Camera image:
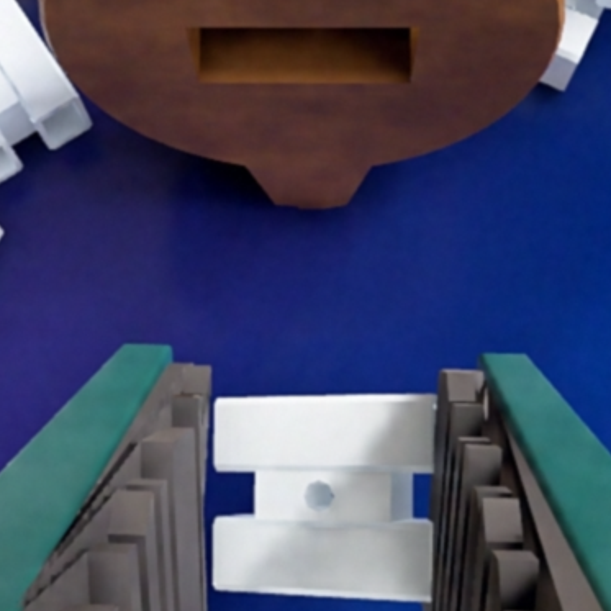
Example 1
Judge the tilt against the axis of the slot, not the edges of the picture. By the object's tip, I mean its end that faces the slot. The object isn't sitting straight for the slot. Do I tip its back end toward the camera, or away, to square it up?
Toward
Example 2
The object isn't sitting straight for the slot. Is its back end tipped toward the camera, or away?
Away
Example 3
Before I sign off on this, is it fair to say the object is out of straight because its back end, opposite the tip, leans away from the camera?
Yes
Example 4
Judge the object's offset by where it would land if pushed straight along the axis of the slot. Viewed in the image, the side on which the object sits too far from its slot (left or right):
Right
